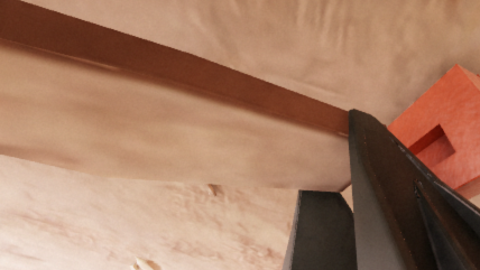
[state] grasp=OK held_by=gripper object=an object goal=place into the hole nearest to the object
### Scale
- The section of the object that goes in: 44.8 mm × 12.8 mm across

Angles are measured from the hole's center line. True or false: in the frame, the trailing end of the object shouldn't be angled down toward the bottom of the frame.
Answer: False
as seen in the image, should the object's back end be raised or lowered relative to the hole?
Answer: it should be lowered.
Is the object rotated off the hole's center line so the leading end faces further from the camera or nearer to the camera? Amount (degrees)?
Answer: 3 degrees nearer
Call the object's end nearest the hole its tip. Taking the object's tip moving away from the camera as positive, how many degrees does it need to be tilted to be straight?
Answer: 3°
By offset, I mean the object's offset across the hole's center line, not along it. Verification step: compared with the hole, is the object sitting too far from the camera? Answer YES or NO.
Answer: YES
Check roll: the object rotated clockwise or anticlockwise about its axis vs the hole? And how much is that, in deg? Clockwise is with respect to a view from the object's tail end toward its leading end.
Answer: 1 degree anticlockwise
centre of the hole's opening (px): [414, 160]
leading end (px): [363, 160]
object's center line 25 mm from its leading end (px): [317, 151]
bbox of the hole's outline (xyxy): [384, 123, 456, 193]
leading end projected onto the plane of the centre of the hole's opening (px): [410, 166]
